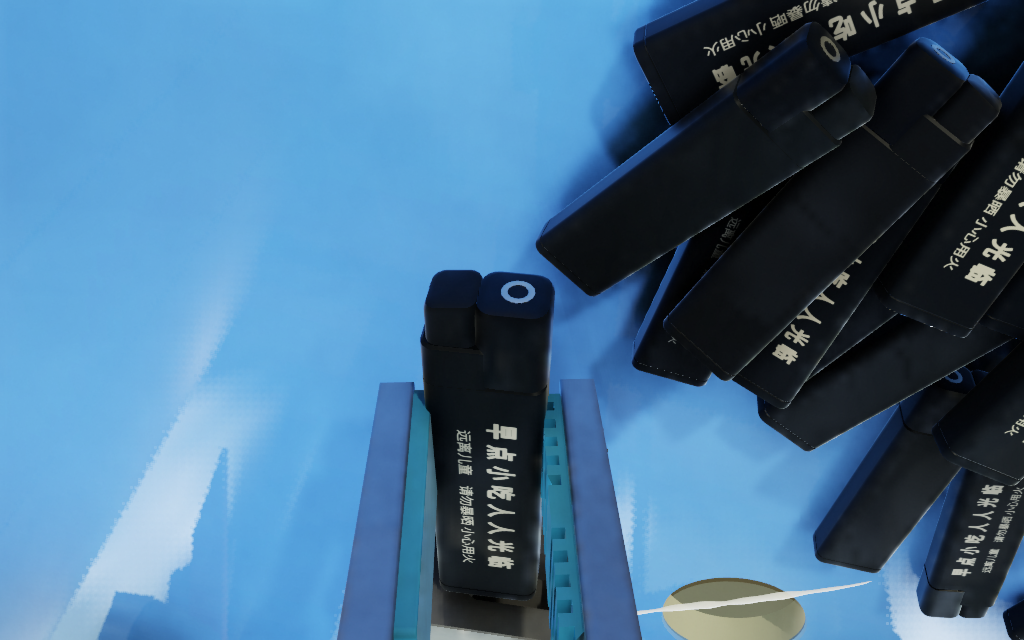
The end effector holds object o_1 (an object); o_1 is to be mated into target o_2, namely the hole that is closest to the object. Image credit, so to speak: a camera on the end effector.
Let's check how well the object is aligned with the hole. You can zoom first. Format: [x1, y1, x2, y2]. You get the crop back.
[320, 210, 750, 640]
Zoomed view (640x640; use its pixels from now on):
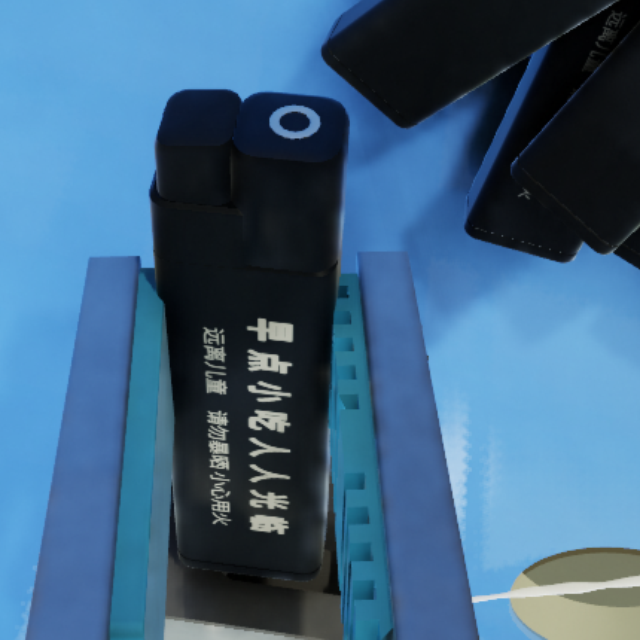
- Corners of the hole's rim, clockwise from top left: [230, 496], [374, 517], [365, 599], [216, 577]
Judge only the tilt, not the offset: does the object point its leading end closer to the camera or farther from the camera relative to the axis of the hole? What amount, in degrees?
Closer, 12°
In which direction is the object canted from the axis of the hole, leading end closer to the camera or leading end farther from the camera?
Closer
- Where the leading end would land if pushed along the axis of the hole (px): [253, 550]
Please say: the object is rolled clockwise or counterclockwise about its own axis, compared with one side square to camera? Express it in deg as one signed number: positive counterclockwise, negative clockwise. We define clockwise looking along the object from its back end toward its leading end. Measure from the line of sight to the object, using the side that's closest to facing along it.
-9
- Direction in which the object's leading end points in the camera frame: [-0.01, 0.74, 0.67]
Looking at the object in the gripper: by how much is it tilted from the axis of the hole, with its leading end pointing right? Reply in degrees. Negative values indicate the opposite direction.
0
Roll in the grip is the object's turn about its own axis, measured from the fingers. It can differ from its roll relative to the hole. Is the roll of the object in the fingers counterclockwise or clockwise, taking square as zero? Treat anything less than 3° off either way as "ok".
Clockwise
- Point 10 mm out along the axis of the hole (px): [297, 521]
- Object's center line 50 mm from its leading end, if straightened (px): [245, 385]
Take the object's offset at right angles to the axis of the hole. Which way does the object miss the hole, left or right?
left
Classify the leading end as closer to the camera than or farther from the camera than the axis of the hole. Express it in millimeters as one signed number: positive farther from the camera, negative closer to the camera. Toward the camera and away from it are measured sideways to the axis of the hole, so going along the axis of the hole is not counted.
0
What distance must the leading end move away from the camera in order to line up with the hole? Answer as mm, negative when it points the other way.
0
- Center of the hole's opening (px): [296, 546]
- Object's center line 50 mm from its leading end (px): [250, 305]
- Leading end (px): [252, 543]
